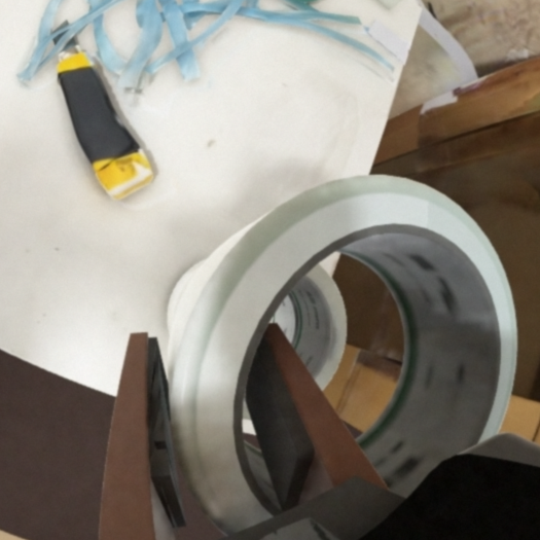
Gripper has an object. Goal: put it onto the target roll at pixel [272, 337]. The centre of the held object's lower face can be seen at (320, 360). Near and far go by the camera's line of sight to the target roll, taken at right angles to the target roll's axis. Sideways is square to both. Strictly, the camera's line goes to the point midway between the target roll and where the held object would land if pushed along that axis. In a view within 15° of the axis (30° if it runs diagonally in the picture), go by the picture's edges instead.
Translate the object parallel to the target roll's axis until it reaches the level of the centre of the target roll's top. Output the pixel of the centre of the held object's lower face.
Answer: (248, 325)
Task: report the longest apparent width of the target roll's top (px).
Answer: 178 px
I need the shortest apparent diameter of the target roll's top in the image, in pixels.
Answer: 163 px
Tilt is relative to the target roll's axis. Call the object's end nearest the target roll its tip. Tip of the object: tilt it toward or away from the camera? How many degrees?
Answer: Toward, 5°
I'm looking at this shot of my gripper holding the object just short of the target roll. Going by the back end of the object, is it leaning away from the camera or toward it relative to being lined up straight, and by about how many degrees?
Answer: Toward the camera, 5°
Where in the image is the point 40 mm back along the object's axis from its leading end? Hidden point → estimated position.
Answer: (389, 392)
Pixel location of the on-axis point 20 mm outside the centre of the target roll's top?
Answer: (286, 344)
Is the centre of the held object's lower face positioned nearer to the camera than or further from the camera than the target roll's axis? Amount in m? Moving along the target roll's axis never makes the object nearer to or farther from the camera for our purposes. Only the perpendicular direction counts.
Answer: Nearer, 0.0166 m
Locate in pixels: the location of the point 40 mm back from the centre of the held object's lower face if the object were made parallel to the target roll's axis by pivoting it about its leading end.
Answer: (397, 395)
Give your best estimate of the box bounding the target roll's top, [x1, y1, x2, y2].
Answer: [180, 245, 347, 421]
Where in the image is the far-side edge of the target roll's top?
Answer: (338, 368)
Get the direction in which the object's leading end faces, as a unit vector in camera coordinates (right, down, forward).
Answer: [-0.36, -0.03, 0.93]
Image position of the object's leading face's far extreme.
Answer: (413, 402)
